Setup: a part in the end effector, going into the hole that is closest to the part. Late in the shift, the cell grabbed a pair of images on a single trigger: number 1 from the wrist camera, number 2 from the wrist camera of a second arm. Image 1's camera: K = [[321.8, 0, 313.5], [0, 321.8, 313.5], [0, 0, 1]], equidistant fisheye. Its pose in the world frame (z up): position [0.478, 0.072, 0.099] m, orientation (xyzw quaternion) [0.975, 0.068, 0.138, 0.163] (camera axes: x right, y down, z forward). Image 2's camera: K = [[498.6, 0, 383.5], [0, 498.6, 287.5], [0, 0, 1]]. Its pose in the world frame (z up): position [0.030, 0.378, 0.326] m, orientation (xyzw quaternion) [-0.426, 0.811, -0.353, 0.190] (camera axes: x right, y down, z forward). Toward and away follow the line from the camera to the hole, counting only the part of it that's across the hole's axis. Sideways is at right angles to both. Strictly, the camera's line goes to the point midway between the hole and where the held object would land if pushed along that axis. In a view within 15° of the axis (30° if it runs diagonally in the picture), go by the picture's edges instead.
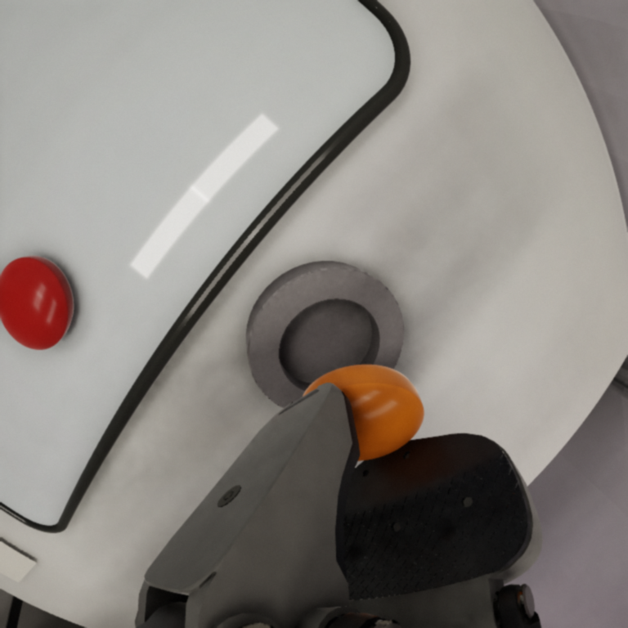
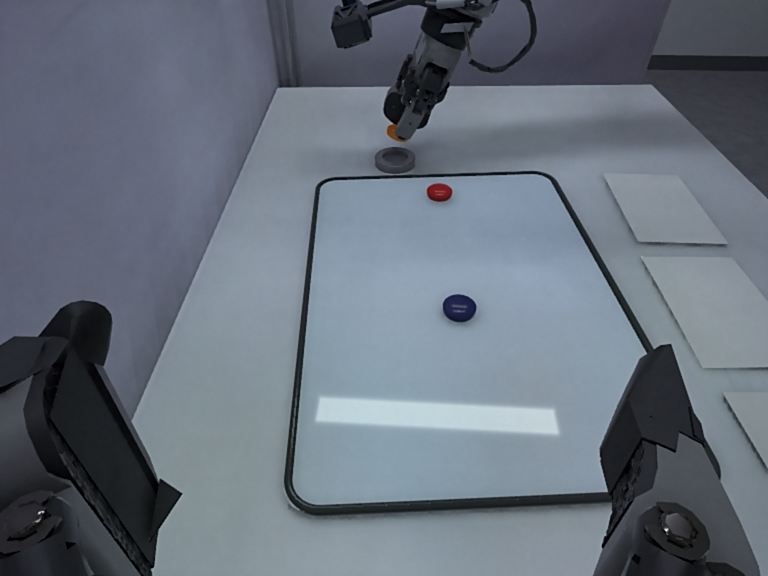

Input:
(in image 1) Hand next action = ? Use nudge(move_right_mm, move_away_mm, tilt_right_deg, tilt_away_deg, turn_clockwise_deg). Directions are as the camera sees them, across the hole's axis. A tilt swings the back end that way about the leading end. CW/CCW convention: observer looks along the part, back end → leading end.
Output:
nudge(2.3, -0.4, 19, -6, 0)
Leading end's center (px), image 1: (358, 405)
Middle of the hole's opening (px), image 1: (331, 349)
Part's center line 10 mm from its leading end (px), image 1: (362, 439)
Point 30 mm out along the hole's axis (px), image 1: (367, 403)
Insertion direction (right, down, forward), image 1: [-0.25, -0.34, 0.91]
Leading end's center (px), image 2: (397, 135)
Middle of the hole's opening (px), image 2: (395, 156)
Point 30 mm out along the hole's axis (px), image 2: (395, 134)
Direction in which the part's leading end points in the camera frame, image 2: [-0.33, 0.70, 0.63]
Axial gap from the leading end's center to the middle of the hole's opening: 28 mm
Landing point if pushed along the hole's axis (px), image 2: (396, 156)
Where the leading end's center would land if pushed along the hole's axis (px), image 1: (326, 354)
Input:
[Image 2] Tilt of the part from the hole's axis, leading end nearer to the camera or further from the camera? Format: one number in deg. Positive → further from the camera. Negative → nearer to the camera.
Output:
-1
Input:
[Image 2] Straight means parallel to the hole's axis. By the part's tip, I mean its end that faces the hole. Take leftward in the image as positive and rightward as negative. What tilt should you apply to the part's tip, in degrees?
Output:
-20°
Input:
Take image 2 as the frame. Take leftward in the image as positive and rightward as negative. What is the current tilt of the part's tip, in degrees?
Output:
20°
